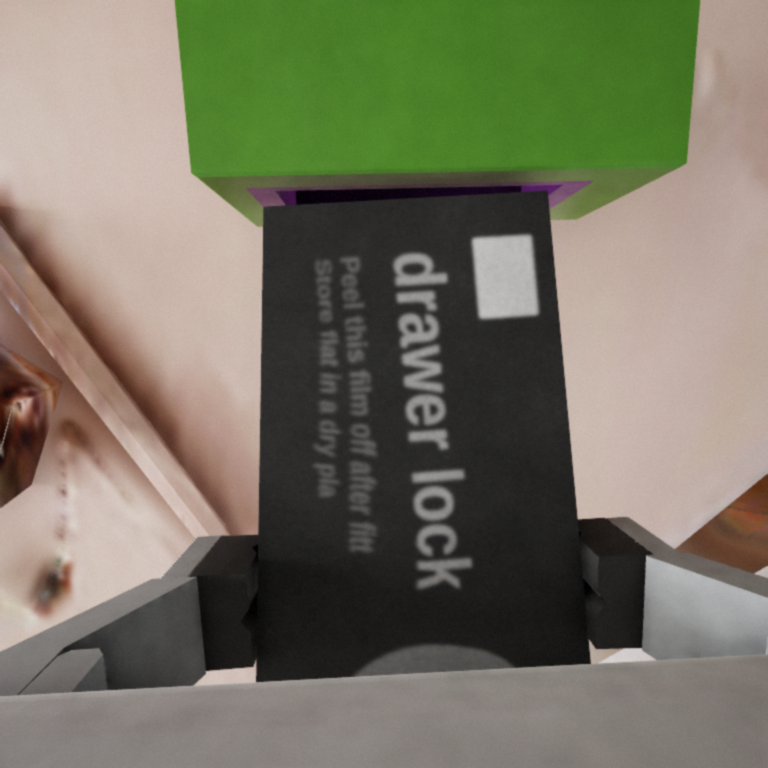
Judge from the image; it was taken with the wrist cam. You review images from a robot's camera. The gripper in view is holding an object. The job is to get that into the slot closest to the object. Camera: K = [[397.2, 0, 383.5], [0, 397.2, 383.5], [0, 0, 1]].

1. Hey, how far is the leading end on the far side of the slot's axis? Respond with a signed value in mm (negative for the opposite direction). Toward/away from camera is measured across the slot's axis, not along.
-12.0
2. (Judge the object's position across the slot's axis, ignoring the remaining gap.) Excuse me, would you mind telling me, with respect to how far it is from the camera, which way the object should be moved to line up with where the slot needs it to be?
Farther from the camera
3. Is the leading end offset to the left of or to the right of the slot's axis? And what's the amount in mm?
left, 2.6 mm
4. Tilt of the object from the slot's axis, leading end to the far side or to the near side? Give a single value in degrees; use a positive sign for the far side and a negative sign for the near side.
9.7
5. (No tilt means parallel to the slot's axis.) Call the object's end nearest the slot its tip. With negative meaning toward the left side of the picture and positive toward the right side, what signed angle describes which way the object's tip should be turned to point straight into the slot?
+1.6°
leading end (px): [403, 217]
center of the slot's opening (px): [414, 204]
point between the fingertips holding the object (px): [414, 554]
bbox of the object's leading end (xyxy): [263, 190, 548, 239]
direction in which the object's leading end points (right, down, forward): [-0.04, -1.00, 0.02]
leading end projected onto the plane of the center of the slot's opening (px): [402, 189]
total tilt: 9.8°
